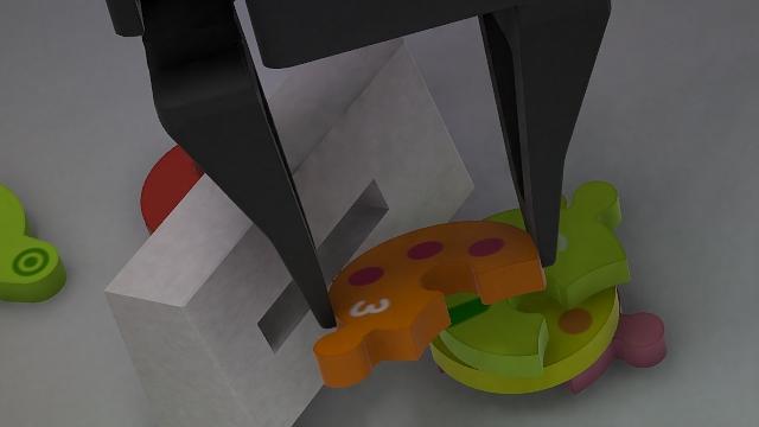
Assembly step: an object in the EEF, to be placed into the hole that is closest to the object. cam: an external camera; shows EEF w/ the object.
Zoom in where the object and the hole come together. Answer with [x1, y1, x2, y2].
[180, 7, 600, 427]
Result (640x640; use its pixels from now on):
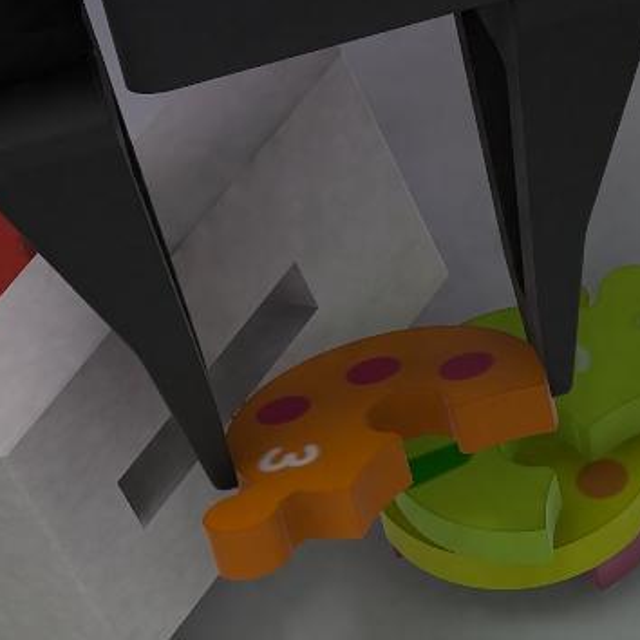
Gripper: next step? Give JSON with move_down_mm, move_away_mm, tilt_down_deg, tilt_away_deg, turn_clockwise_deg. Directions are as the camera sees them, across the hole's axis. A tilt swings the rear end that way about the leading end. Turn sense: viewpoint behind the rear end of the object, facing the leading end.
{"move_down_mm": 0.4, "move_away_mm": -0.2, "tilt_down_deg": -3, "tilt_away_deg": 6, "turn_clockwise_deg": -14}
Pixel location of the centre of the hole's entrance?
[220, 392]
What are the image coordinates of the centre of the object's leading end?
[280, 400]
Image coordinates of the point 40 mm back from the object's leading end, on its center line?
[464, 447]
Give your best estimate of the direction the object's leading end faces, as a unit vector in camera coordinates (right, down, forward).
[-0.67, -0.15, 0.72]
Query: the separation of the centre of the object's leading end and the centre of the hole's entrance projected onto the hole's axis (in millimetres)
12.2 mm
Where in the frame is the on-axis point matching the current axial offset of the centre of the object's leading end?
[279, 403]
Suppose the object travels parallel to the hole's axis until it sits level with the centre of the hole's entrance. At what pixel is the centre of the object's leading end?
[222, 389]
